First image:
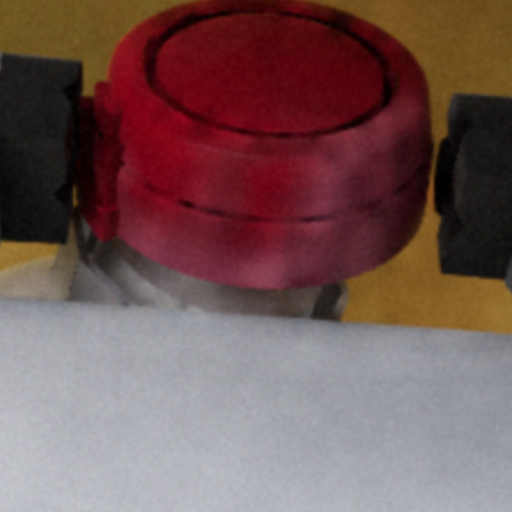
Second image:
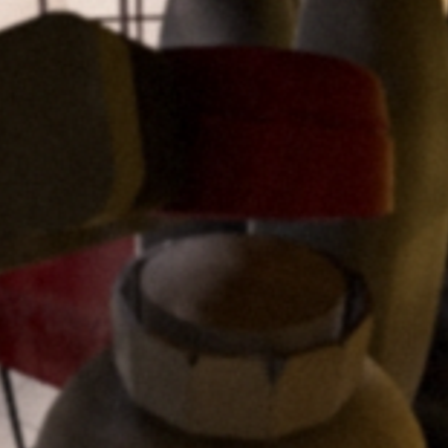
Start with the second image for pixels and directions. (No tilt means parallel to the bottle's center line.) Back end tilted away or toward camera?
away

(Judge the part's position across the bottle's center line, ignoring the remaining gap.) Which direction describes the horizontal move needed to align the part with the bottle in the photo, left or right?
Right

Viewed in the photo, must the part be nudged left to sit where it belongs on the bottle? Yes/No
No

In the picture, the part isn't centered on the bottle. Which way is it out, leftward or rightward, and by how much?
Leftward, 2.0 mm
